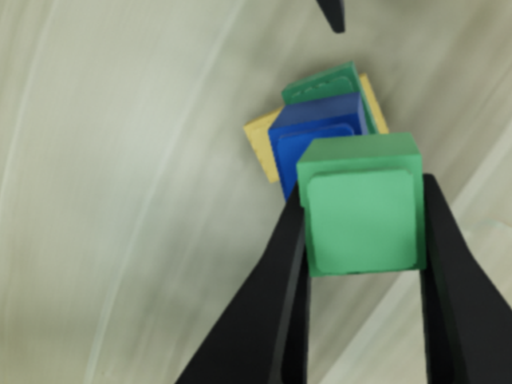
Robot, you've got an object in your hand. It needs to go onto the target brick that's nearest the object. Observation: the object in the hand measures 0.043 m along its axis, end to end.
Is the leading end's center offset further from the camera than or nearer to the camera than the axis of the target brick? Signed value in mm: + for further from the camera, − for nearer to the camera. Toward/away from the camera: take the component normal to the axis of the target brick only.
+0.6
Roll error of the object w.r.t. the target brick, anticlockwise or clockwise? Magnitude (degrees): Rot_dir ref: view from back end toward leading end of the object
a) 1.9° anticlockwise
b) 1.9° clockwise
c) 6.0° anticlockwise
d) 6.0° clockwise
d
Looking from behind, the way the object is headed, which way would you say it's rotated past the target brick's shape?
Clockwise.
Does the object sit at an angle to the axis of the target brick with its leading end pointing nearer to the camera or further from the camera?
Further
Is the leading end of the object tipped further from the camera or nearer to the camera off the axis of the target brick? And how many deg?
7.2° further
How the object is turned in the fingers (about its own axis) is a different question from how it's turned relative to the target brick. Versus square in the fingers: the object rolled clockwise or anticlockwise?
Anticlockwise
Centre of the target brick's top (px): [320, 169]
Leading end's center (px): [365, 182]
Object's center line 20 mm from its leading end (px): [364, 198]
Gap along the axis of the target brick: 4.6 mm
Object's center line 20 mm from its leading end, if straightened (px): [364, 206]
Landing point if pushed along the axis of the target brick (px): [365, 177]
